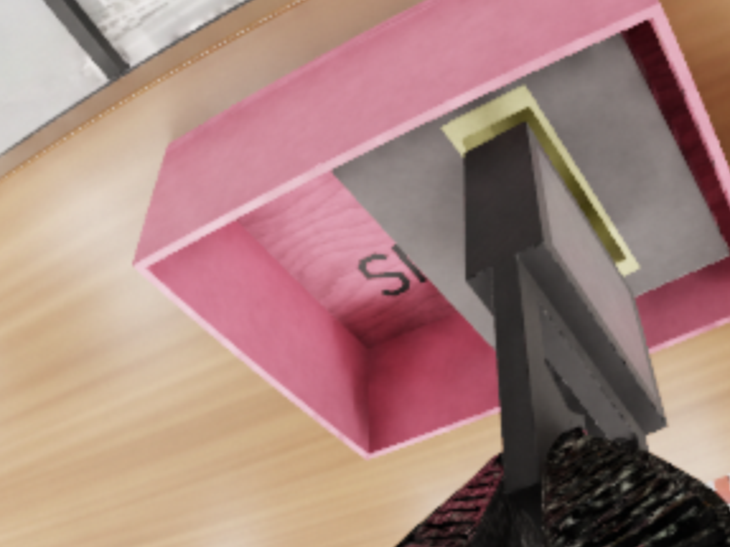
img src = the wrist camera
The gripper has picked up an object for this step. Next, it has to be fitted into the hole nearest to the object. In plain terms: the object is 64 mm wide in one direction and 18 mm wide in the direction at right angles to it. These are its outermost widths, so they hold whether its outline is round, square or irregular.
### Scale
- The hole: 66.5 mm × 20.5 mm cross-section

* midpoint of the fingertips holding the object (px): (552, 463)
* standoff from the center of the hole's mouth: 13 mm

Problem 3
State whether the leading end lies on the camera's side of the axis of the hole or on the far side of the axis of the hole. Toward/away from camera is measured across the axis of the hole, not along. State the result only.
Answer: camera's side

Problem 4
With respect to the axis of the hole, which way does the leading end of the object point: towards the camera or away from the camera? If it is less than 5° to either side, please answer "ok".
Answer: away
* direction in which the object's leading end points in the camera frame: [-0.09, -0.58, 0.81]
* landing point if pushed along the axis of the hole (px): (547, 196)
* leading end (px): (553, 227)

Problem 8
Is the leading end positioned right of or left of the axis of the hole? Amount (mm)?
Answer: 0 mm

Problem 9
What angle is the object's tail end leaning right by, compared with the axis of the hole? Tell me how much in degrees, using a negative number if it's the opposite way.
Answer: -1
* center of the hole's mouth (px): (550, 204)
